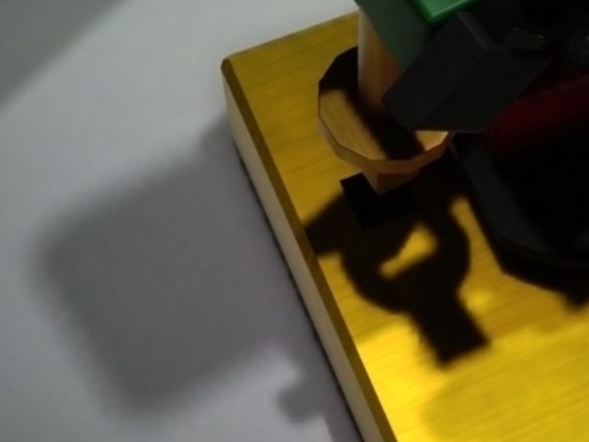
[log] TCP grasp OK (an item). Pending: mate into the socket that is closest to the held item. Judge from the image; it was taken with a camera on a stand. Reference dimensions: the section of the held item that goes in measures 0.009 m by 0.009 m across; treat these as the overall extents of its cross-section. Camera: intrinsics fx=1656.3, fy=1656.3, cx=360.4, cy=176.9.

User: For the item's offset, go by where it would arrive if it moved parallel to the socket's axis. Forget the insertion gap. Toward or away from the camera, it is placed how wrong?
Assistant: Too much toward the camera
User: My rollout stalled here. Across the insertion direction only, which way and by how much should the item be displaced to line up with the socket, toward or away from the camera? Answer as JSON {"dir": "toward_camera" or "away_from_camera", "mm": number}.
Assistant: {"dir": "away_from_camera", "mm": 3}
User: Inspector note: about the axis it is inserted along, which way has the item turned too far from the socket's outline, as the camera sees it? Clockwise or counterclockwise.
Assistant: counterclockwise
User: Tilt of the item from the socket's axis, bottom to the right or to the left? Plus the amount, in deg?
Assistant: Left, 1°
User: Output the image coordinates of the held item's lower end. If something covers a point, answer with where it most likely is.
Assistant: (385, 172)
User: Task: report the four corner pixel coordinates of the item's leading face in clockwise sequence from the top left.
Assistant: (356, 165), (393, 146), (415, 180), (378, 199)
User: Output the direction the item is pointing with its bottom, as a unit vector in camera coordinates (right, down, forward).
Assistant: [-0.01, 0.47, 0.88]
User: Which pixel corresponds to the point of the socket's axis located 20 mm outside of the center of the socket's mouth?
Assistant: (379, 145)
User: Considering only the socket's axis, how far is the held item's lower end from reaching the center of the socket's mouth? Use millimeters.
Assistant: 15 mm
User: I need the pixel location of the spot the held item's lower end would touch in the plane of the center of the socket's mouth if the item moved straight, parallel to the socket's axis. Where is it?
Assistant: (385, 209)
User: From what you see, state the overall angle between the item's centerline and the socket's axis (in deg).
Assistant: 1°
